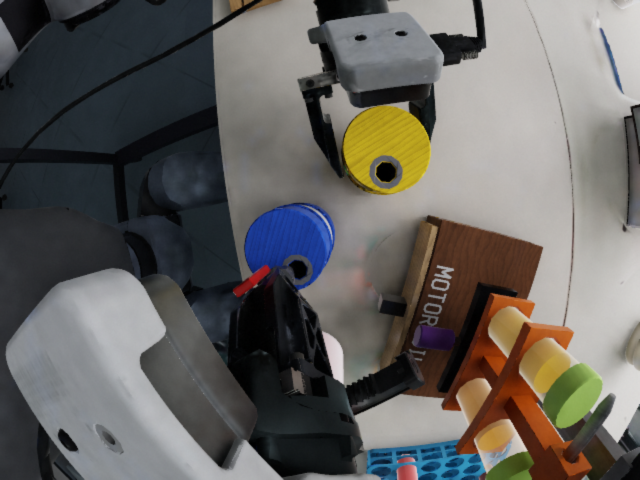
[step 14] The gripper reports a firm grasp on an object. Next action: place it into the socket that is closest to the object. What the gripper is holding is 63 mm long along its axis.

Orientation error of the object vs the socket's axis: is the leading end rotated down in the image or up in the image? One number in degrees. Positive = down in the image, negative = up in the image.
0

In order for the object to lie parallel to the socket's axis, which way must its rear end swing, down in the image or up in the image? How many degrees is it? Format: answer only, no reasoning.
0°

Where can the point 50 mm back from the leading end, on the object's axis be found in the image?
(265, 297)

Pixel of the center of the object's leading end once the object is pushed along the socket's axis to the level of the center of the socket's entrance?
(287, 271)

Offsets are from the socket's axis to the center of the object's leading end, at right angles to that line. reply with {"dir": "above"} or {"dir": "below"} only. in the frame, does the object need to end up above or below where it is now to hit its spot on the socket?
{"dir": "above"}

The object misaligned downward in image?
Yes

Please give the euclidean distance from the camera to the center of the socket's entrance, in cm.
19.7 cm

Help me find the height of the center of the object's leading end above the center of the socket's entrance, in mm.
1 mm

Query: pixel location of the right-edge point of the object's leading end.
(294, 272)

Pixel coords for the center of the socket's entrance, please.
(297, 270)

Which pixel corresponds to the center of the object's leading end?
(287, 272)
